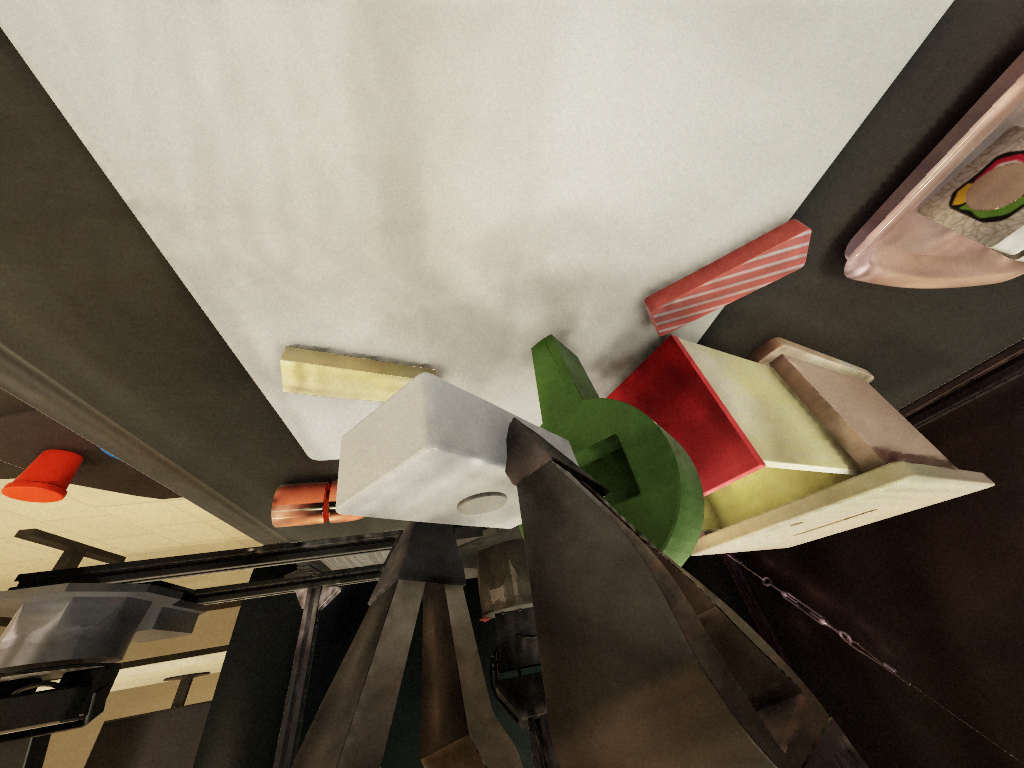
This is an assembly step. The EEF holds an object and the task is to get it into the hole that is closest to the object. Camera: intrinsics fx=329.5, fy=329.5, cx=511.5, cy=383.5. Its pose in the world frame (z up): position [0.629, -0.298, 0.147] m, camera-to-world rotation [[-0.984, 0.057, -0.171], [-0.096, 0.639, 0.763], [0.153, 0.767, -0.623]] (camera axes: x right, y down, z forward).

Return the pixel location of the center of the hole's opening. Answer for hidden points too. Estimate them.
(582, 482)
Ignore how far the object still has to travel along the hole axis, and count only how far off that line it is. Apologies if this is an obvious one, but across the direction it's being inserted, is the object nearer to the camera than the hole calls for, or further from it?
further
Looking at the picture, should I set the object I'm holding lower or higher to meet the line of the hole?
higher
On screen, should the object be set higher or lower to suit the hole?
higher
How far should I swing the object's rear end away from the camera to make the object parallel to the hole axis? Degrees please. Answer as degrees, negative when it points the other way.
5
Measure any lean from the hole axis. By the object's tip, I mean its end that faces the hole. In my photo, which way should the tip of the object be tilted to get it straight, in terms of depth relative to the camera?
Toward the camera
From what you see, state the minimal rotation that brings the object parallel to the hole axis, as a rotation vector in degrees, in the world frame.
[3, 3, 3]
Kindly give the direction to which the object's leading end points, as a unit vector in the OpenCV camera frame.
[0.60, 0.36, 0.72]
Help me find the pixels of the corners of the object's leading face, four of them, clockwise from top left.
(499, 479), (569, 440), (590, 492), (510, 529)
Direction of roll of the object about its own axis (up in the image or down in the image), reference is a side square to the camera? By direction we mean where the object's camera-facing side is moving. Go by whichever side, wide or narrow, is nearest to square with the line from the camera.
up
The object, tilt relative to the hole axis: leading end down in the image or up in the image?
up
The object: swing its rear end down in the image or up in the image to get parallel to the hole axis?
up
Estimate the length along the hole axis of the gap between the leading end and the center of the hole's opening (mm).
15 mm
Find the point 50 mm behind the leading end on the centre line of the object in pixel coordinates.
(452, 462)
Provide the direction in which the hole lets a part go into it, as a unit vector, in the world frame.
[-0.73, 0.68, 0.00]
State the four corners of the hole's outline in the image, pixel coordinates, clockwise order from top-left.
(537, 472), (616, 433), (641, 494), (549, 530)
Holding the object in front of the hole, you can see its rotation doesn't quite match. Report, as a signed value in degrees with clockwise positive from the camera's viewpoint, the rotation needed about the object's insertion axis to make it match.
+3 degrees
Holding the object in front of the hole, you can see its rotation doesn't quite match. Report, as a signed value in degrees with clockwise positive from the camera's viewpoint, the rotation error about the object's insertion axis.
-3 degrees
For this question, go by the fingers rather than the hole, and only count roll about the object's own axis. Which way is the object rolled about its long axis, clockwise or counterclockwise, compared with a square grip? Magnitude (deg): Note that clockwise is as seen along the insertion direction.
clockwise, 10 degrees
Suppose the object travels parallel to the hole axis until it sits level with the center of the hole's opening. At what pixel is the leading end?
(560, 491)
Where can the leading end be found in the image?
(540, 485)
